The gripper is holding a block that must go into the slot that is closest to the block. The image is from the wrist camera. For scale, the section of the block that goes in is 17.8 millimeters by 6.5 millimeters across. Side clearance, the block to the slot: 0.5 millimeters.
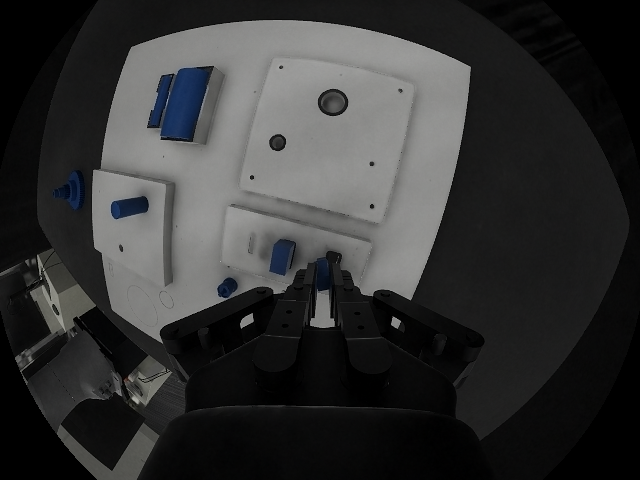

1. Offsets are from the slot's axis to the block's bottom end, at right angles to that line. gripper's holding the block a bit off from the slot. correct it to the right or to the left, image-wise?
to the right
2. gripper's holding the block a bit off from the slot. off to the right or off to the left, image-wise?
to the left
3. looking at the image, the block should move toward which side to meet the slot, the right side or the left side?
the right side
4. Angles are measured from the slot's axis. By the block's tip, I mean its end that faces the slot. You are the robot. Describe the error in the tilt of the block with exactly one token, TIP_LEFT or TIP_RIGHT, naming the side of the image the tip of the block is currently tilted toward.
TIP_LEFT
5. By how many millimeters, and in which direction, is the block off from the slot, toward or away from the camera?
1.8 mm away from the camera
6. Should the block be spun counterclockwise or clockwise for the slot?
Clockwise
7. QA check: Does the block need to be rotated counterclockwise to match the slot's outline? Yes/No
No
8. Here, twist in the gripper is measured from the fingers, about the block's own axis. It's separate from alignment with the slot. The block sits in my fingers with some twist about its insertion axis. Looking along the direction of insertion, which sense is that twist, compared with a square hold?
Counterclockwise
